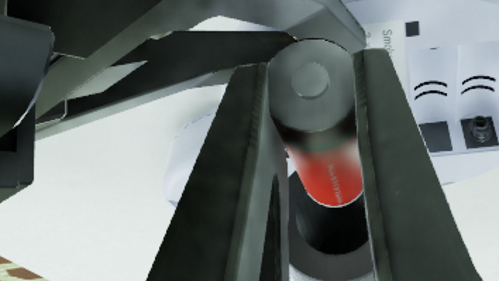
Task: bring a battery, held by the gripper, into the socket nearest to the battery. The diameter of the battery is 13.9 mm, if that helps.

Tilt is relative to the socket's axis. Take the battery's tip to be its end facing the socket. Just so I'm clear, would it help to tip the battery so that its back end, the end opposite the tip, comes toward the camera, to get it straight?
No
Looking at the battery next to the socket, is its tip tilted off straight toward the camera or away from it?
Its tip is tilted off away from the camera.
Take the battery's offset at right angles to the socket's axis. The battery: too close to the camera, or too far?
Too far
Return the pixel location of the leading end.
(334, 173)
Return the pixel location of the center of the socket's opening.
(337, 212)
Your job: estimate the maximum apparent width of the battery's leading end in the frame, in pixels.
66 px
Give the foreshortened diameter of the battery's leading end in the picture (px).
65 px
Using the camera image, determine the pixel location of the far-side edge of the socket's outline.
(328, 175)
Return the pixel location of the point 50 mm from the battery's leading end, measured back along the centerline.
(310, 79)
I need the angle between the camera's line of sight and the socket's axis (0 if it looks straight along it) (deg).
25°
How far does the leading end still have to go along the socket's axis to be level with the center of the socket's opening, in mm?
8.4 mm
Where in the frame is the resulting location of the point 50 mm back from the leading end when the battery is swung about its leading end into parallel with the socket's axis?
(296, 11)
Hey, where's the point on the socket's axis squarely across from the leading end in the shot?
(332, 195)
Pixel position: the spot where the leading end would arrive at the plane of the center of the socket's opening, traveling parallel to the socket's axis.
(339, 191)
